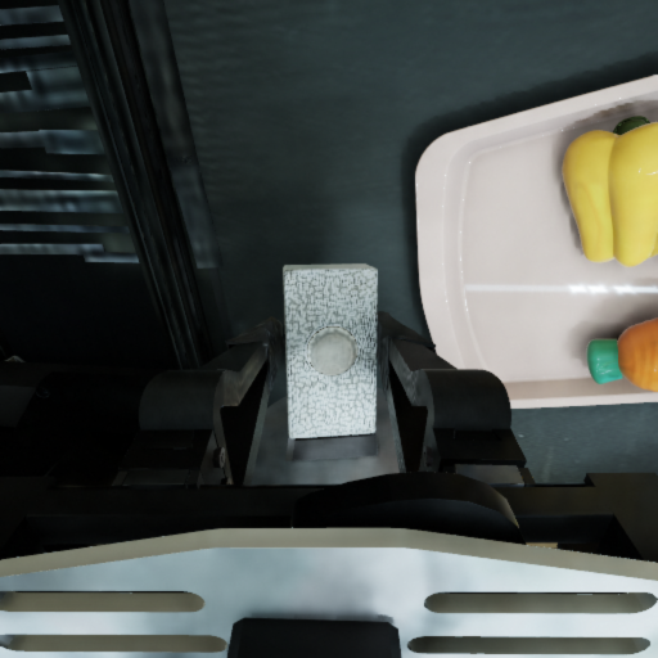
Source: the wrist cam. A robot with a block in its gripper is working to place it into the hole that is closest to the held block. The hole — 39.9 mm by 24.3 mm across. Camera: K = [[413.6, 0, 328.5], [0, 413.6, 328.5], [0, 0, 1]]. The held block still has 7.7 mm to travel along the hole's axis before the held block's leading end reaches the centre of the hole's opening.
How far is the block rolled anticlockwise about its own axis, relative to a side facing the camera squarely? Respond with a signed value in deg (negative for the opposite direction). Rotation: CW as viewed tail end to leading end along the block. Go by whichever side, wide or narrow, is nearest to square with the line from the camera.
7
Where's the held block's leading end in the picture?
x=329, y=425
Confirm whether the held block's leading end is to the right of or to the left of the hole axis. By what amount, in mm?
0.1 mm left
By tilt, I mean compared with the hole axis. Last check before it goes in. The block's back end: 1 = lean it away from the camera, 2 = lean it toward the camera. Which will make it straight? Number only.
2
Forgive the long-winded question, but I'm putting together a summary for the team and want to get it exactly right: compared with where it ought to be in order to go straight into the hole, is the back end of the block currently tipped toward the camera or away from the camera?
Away
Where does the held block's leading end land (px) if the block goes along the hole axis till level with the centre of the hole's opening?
x=331, y=438
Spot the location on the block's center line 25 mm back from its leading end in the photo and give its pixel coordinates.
x=329, y=371
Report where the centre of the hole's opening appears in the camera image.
x=332, y=437
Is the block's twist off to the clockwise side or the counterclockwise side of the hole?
counterclockwise
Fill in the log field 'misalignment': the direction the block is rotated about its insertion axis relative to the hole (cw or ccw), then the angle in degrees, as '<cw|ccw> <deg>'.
ccw 9
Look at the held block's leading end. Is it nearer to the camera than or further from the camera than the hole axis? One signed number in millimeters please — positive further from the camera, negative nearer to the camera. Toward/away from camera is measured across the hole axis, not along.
-0.5
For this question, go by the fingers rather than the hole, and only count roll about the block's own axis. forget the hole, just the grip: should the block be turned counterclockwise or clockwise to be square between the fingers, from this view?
clockwise
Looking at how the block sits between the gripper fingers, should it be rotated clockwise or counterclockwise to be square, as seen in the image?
Clockwise
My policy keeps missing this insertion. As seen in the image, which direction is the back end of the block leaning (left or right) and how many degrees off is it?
Right, 8 degrees
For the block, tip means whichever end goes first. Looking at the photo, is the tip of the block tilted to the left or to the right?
To the left.
